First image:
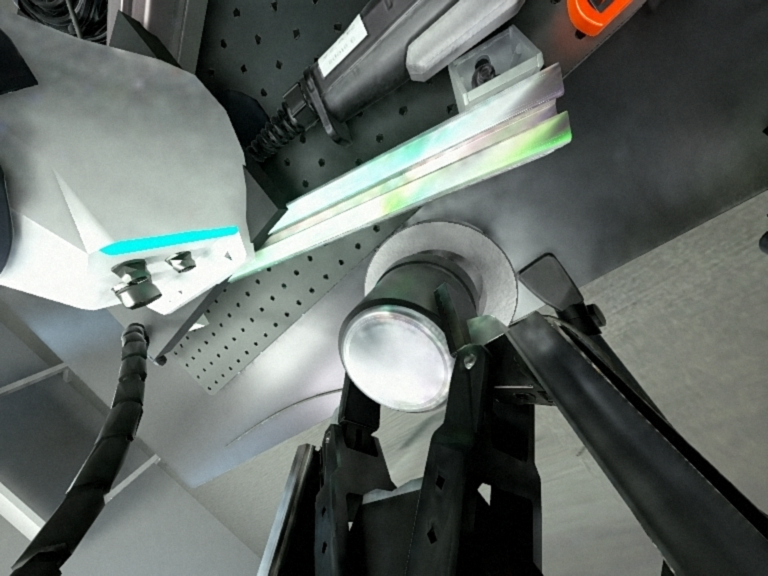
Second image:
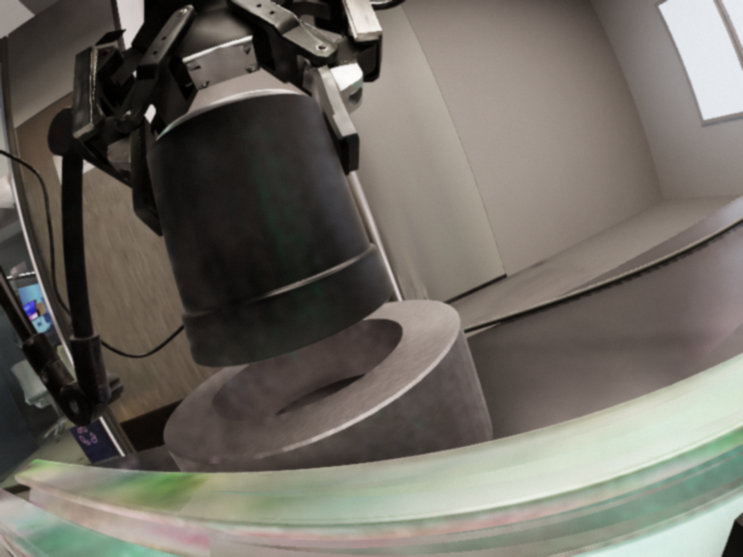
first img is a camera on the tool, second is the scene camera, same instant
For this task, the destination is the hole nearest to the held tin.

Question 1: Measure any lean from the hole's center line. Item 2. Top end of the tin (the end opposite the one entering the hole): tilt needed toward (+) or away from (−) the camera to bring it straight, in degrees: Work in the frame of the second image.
-3.0°

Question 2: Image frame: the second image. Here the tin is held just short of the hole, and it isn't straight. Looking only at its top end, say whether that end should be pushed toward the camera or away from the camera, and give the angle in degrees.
Away from the camera, 3.0°

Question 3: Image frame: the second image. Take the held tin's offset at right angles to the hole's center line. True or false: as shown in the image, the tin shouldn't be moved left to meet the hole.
False

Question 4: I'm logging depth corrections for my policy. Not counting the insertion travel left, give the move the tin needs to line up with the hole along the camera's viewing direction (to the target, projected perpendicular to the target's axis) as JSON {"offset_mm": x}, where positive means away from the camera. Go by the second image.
{"offset_mm": 5.8}

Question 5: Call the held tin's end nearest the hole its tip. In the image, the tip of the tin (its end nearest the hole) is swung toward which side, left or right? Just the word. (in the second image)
left

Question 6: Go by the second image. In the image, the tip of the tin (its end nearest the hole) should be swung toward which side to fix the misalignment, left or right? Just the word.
right
